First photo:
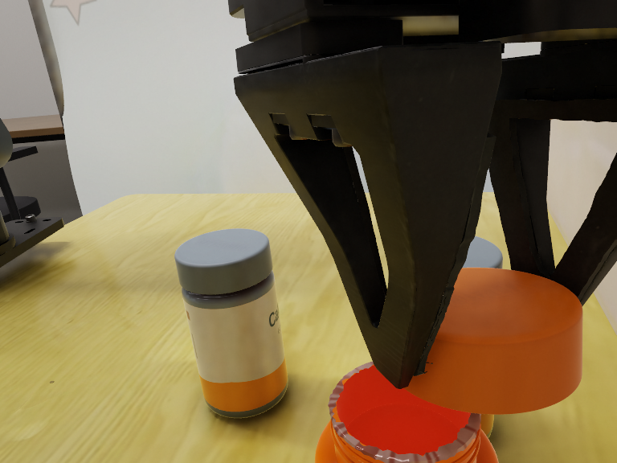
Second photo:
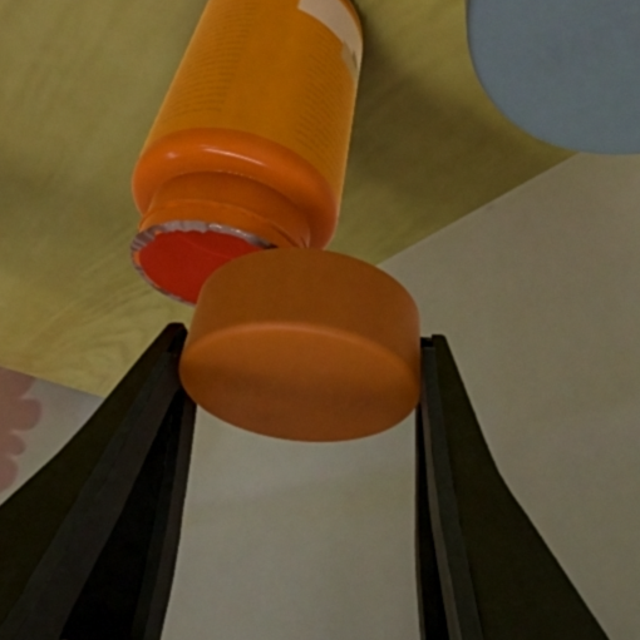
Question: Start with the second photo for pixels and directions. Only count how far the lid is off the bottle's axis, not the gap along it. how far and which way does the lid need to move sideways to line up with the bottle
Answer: 22.8 mm left
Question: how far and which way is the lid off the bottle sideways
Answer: 22.8 mm right
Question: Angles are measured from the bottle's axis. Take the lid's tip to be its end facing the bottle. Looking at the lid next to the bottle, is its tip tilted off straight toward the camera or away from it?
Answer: Its tip is tilted off away from the camera.
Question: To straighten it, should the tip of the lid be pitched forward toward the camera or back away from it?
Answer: The tip should be pitched forward toward the camera.
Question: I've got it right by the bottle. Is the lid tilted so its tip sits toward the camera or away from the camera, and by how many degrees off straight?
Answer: Tip away from the camera, 7.4°
